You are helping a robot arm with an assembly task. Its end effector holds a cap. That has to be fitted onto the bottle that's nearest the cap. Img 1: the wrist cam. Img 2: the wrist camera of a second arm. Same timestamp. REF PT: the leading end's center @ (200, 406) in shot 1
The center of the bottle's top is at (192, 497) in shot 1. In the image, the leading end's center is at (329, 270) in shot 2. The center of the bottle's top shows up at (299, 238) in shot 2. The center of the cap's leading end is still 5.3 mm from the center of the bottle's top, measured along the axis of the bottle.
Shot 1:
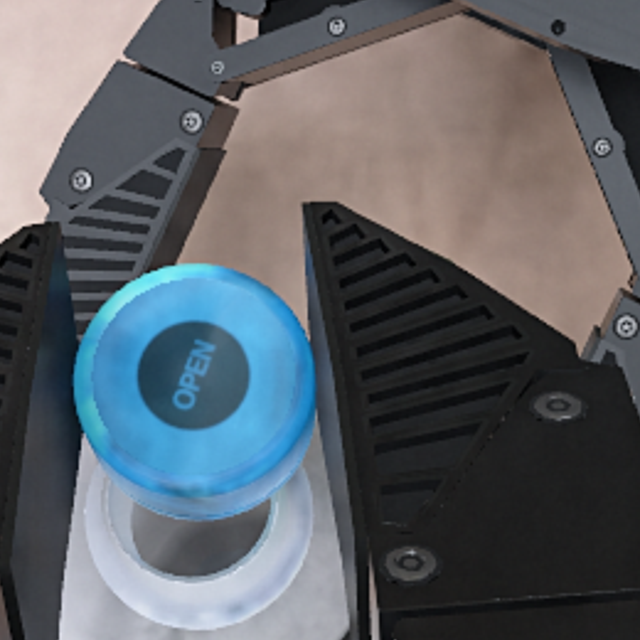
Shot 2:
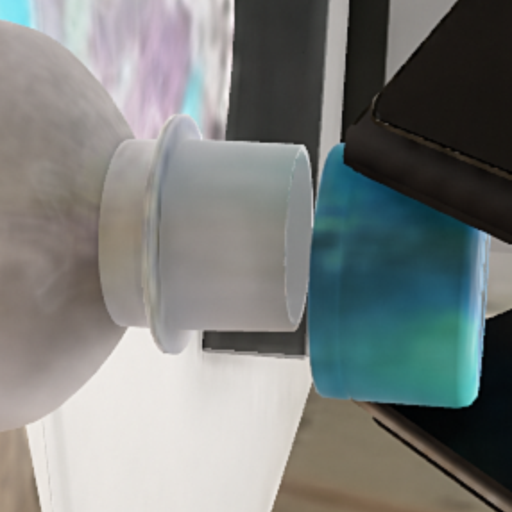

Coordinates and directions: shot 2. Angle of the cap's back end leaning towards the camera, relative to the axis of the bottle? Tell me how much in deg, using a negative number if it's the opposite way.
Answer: 1

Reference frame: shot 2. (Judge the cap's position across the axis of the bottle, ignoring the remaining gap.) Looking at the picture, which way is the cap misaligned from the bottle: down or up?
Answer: Down

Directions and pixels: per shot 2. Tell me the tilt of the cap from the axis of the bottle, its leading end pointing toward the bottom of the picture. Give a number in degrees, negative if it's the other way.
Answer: 0

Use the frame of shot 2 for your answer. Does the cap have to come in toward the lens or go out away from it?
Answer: out

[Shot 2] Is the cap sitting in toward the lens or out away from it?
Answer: in

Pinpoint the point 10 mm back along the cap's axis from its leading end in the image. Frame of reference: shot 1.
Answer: (196, 388)

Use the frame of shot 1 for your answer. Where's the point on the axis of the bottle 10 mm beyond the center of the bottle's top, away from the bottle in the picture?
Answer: (187, 486)

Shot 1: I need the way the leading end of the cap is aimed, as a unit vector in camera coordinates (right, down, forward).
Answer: [0.01, 0.27, 0.96]

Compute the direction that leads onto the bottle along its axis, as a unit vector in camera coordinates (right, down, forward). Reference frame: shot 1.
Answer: [0.01, 0.24, 0.97]

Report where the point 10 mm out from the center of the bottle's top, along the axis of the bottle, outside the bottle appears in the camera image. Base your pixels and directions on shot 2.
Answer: (379, 240)

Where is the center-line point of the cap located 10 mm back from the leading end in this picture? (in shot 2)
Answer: (418, 275)

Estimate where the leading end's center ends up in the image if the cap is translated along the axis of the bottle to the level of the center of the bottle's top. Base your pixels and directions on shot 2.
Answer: (284, 268)

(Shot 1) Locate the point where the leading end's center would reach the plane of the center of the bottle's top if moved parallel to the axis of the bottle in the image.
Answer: (203, 414)
